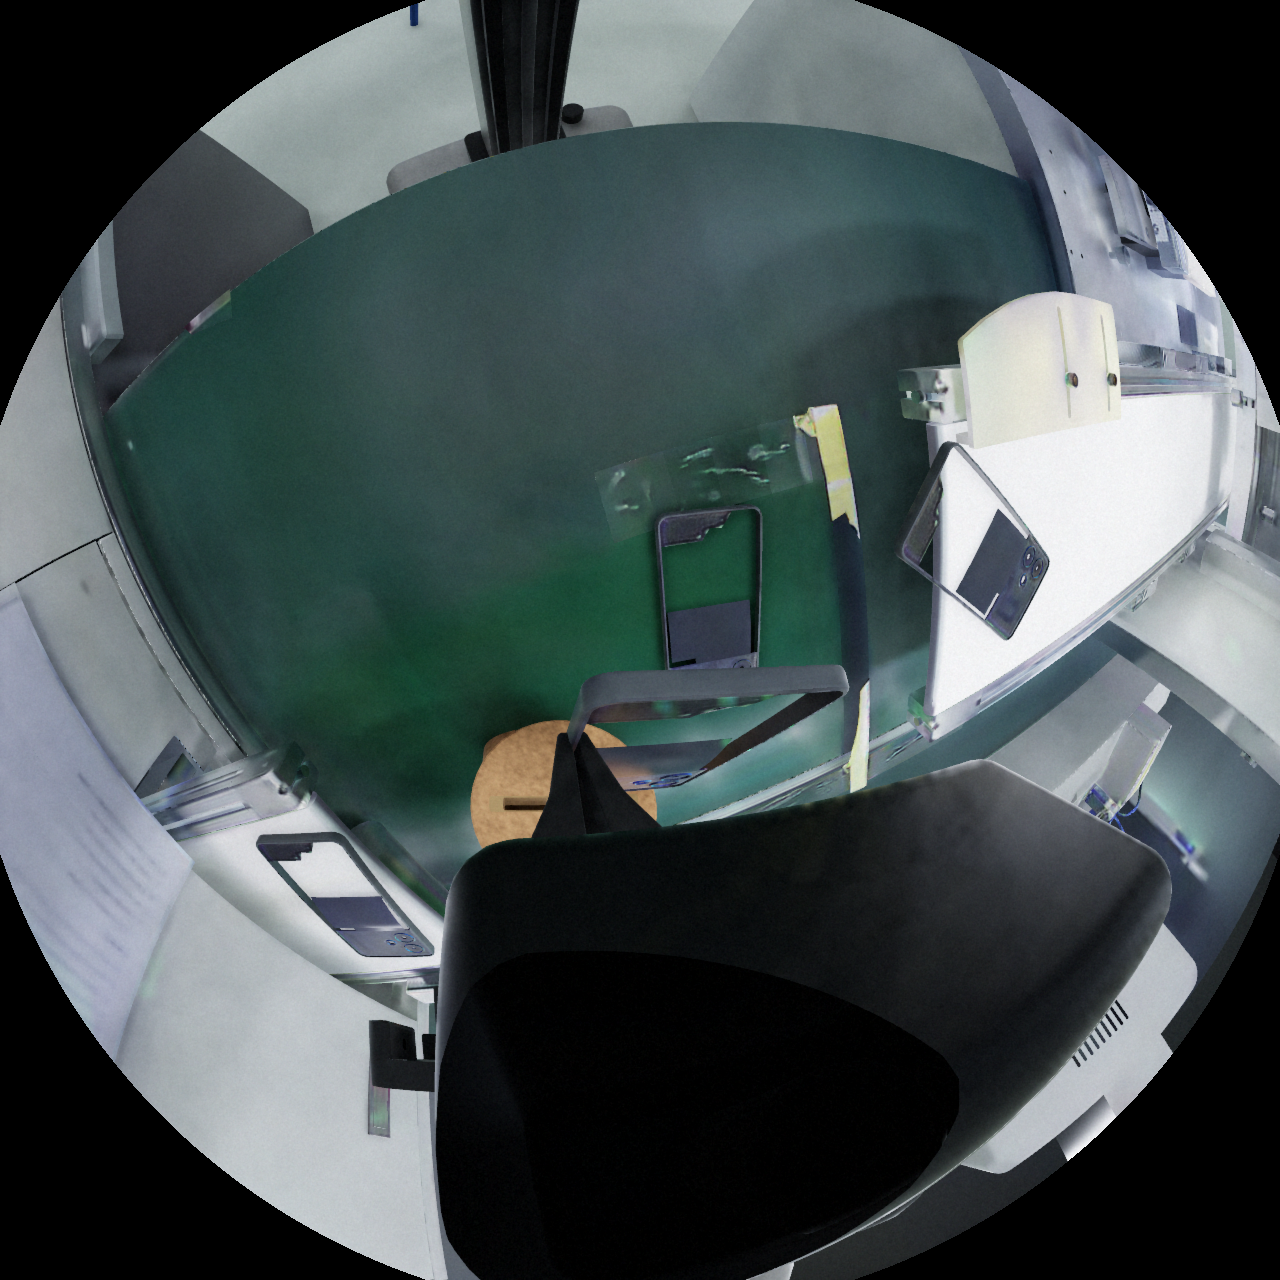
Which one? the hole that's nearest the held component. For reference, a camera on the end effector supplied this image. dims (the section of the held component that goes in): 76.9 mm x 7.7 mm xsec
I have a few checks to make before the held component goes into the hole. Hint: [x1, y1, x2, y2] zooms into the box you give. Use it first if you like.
[400, 460, 790, 850]
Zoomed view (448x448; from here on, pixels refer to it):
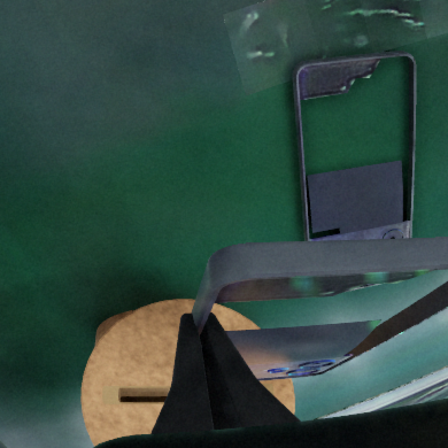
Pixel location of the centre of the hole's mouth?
(189, 394)
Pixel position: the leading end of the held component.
(249, 375)
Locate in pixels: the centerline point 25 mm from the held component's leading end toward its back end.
(259, 366)
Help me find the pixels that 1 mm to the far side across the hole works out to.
1.7
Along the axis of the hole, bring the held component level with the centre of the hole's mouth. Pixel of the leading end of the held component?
(239, 393)
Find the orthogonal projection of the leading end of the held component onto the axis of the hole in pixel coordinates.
(193, 376)
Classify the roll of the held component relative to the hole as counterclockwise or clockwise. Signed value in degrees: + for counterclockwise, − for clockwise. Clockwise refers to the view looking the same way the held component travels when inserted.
+2
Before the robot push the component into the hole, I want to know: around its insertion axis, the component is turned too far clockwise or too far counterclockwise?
Too far counterclockwise
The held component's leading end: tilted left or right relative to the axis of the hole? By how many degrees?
left, 4°
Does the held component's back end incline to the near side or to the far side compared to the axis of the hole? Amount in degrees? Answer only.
near side, 8°
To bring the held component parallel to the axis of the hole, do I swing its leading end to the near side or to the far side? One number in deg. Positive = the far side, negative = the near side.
-8
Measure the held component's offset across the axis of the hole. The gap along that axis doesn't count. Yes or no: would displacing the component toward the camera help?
Yes
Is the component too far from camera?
Yes
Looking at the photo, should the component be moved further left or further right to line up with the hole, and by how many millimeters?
Further left, 25.5 mm
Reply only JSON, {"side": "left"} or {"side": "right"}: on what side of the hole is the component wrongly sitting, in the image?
{"side": "right"}
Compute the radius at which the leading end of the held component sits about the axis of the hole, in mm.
28.0 mm
